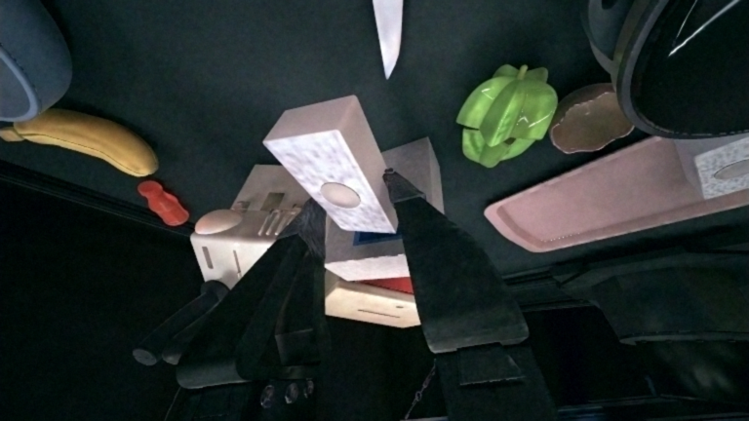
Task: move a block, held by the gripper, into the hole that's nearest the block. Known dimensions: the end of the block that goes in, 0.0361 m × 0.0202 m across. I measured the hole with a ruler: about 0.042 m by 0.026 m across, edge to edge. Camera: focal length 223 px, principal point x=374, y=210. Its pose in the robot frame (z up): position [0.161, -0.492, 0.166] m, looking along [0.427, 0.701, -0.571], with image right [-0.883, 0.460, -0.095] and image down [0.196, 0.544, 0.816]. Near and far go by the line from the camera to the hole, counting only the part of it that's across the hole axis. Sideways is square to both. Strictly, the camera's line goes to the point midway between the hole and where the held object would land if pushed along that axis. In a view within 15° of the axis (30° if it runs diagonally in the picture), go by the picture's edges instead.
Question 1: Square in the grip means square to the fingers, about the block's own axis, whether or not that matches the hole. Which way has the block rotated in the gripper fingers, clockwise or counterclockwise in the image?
Clockwise
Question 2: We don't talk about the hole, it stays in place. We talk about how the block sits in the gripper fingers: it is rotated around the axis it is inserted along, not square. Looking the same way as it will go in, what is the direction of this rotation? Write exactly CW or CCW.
CW
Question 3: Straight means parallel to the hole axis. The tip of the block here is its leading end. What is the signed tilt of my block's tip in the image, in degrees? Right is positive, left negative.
-5.6°
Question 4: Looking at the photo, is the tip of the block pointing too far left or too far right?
It's pointing too far left.
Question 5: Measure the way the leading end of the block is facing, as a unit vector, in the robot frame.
[0.13, 0.99, -0.01]
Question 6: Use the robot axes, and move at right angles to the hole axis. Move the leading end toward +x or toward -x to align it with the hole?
+x
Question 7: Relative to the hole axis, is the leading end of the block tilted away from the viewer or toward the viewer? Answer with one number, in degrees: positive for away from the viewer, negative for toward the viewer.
5.4
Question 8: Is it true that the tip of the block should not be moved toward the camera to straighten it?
No
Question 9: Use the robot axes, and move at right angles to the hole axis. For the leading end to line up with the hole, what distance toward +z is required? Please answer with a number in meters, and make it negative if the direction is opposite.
-0.0103
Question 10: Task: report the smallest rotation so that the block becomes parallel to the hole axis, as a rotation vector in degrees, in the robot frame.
[1, 0, 8]
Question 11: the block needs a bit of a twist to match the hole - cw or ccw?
ccw
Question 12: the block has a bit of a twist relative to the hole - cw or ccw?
cw
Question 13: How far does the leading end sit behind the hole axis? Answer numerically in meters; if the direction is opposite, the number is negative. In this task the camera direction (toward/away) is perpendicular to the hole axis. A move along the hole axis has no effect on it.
-0.0090
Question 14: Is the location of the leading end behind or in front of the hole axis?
In front
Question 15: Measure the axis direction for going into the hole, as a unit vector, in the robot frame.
[0.00, 1.00, 0.00]
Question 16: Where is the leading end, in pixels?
x=372, y=217
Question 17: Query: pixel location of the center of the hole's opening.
x=385, y=221
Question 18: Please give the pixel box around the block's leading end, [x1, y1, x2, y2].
[342, 204, 402, 233]
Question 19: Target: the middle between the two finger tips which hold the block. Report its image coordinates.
x=352, y=188
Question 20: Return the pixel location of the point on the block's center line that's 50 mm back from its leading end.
x=333, y=159
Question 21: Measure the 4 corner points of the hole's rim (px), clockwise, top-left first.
x=363, y=212, x=413, y=201, x=414, y=232, x=358, y=241
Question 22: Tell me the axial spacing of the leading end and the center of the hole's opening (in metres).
0.0213 m
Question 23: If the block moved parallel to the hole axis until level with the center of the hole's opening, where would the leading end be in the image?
x=386, y=233
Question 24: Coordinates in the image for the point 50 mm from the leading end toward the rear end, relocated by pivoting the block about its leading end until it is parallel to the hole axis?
x=322, y=161
